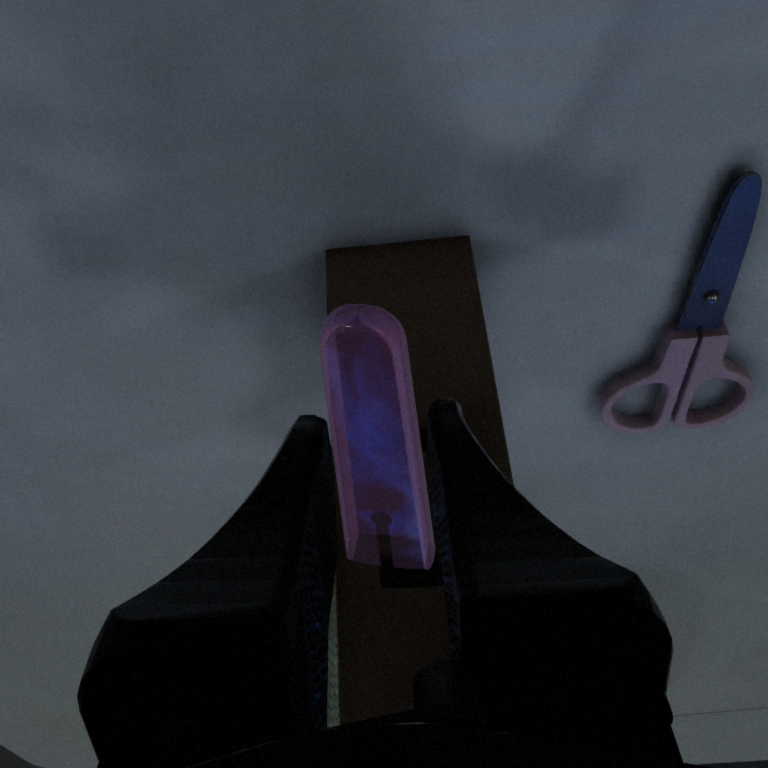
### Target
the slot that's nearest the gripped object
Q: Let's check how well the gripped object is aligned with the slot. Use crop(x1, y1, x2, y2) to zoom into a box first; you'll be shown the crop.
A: crop(210, 320, 590, 700)
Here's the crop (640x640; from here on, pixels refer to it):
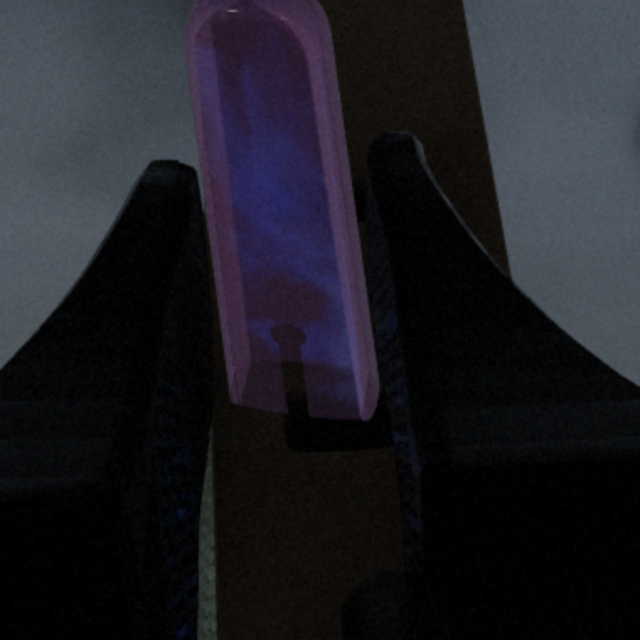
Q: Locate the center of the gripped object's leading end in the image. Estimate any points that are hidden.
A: (304, 389)
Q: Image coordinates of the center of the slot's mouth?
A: (365, 413)
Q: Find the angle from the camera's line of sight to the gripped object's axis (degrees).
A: 33 degrees
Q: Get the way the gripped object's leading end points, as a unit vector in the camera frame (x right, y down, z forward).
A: [0.08, 0.69, 0.72]
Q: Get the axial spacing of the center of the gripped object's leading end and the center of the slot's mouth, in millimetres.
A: 3 mm
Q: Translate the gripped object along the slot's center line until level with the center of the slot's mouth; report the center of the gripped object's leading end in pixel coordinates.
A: (305, 398)
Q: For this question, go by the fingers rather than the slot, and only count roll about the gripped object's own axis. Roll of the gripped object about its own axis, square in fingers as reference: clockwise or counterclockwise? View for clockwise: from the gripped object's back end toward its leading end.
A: Clockwise
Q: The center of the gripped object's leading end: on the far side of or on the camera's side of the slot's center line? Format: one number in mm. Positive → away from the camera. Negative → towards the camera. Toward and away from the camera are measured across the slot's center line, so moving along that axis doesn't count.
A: 3
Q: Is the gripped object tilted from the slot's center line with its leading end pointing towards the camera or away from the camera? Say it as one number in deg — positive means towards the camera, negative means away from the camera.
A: 6
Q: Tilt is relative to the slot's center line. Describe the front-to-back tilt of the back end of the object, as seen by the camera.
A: Leaning away from the camera
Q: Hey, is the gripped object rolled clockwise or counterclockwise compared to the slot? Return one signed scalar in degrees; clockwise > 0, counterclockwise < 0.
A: 14
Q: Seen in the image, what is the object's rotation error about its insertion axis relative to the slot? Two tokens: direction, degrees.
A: clockwise 14
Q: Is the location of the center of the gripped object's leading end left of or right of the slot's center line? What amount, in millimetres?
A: Left, 7 mm
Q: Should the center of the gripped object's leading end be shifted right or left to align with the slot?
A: Right
